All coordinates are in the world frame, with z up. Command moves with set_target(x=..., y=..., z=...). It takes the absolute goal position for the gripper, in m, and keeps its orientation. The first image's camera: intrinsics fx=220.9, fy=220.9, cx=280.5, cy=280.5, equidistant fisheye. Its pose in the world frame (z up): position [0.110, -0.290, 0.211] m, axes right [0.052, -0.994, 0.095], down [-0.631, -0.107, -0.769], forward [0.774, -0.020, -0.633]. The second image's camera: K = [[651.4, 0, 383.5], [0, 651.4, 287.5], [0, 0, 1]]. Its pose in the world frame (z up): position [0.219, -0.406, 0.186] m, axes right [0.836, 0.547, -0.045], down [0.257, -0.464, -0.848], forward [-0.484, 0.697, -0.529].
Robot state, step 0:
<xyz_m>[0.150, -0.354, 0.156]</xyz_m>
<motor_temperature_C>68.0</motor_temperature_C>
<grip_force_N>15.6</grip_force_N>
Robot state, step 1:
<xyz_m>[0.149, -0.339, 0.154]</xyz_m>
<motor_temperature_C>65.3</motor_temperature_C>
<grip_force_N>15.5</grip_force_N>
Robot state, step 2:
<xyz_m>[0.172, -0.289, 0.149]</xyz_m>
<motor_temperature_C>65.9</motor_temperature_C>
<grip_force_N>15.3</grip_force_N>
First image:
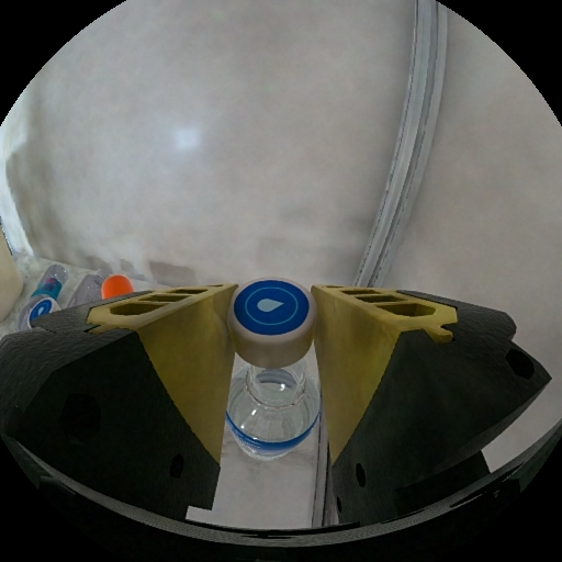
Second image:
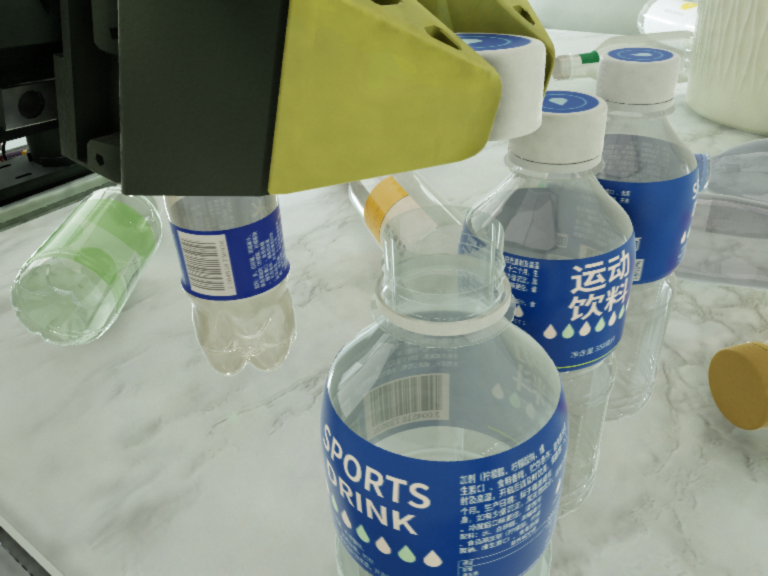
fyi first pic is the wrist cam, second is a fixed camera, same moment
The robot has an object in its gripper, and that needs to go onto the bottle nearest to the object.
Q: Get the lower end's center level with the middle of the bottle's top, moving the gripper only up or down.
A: set_target(x=0.172, y=-0.289, z=0.126)
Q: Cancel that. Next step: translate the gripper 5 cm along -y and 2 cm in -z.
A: set_target(x=0.172, y=-0.339, z=0.129)
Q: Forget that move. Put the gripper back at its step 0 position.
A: set_target(x=0.150, y=-0.354, z=0.156)
